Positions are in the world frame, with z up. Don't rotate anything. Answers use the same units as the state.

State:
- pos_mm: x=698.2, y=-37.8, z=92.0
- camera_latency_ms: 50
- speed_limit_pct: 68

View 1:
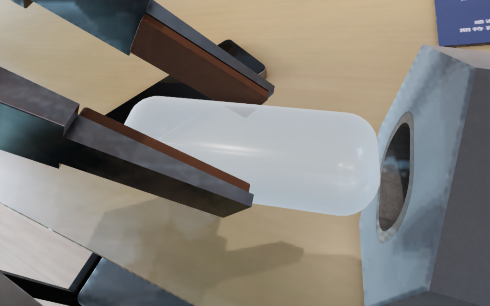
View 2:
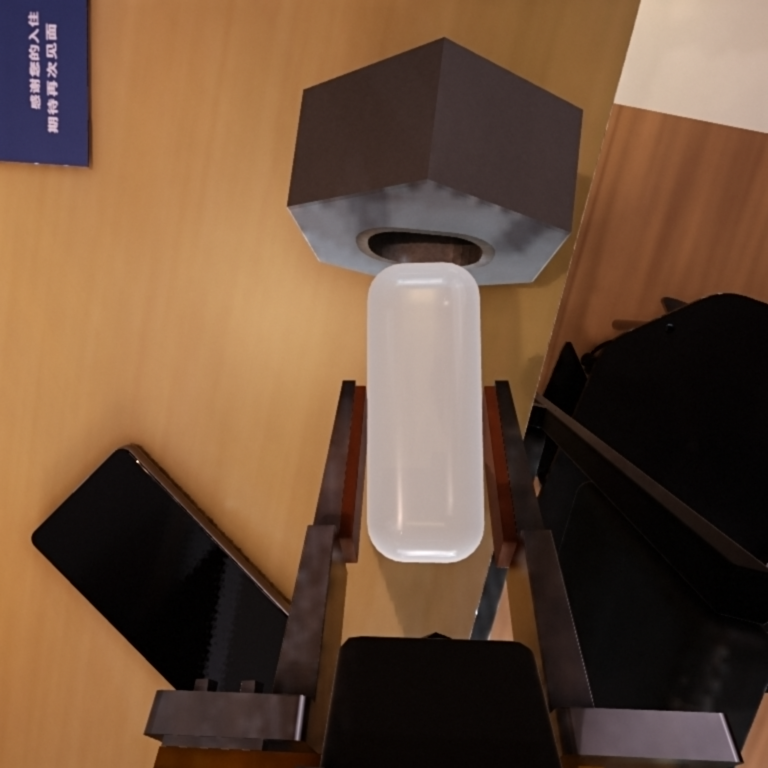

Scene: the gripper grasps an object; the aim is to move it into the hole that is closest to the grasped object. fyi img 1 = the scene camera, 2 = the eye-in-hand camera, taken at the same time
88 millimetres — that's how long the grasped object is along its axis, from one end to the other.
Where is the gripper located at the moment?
x=698.2, y=-37.8, z=92.0
